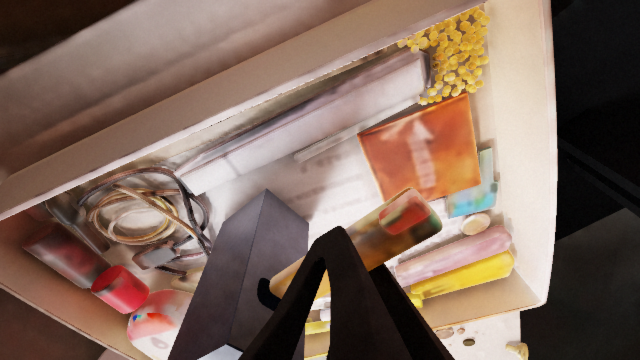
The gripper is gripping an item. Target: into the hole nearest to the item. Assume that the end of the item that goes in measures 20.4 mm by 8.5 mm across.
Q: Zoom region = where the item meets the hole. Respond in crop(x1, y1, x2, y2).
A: crop(120, 80, 400, 360)
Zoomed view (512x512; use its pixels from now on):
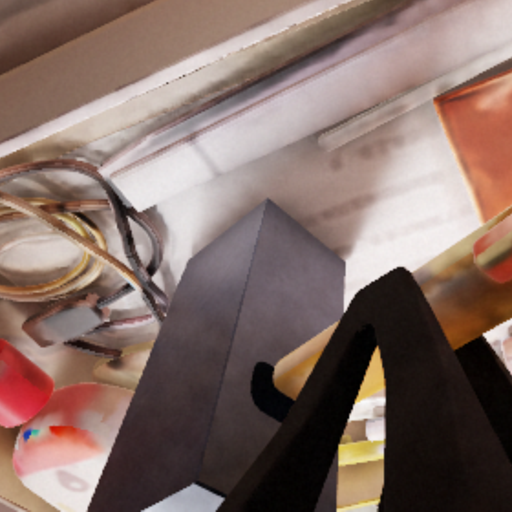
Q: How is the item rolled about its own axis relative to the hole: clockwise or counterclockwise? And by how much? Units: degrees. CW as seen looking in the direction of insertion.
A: 2° clockwise
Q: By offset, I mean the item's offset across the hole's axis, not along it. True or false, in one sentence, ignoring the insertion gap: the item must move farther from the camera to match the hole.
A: True, it must move farther from the camera.
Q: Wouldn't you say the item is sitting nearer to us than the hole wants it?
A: Yes
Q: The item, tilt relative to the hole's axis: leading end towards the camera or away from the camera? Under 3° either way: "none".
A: Away
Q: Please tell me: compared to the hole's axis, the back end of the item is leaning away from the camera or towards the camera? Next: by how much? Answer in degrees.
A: 4° towards
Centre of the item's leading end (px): (299, 394)
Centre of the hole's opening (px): (288, 400)
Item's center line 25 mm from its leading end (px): (369, 351)
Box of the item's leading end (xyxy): [269, 367, 328, 419]
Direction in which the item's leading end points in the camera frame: [-0.71, 0.57, 0.42]
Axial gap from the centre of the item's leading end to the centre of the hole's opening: 8.2 mm
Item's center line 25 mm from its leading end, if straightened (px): (375, 351)
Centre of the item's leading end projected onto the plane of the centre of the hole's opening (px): (277, 406)
